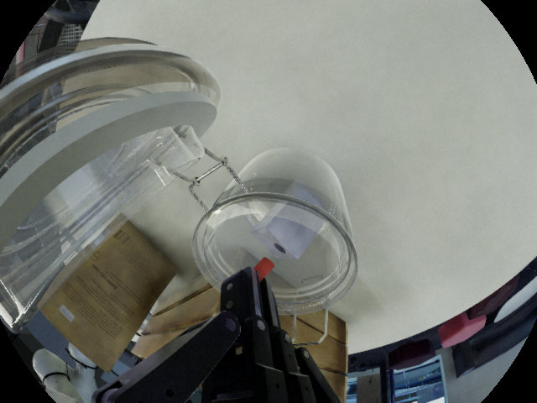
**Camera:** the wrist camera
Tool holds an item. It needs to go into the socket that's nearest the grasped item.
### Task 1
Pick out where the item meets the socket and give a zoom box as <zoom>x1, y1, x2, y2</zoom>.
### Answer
<zoom>220, 200, 320, 300</zoom>
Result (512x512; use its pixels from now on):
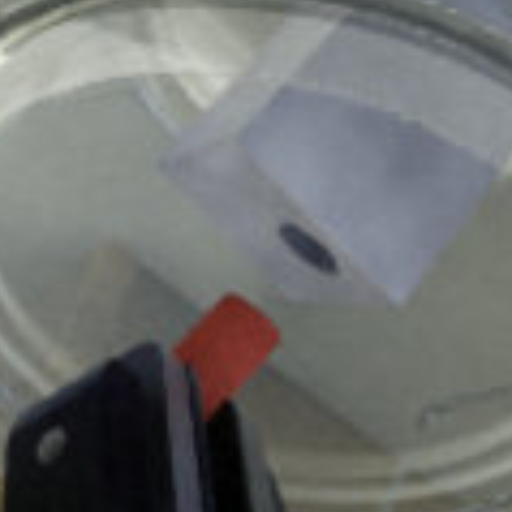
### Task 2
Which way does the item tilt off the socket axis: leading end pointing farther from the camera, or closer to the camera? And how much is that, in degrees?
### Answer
0°
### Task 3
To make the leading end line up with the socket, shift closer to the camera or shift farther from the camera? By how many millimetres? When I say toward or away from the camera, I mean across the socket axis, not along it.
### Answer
Closer, 2.6 mm
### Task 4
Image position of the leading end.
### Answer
(255, 315)
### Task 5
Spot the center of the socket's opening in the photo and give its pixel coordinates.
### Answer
(307, 248)
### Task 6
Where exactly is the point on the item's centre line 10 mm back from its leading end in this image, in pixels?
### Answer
(203, 373)
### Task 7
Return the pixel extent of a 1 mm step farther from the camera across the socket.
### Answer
2.4
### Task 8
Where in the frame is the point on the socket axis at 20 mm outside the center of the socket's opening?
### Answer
(206, 366)
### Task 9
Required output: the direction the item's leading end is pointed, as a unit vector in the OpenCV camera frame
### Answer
[0.64, -0.65, 0.42]
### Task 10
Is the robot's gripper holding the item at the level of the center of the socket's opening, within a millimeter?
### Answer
No
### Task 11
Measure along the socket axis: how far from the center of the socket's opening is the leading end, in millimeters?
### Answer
10.5 mm
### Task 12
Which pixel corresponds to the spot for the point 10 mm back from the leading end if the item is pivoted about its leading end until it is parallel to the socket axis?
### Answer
(204, 374)
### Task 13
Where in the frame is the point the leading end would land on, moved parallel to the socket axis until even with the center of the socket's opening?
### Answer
(306, 255)
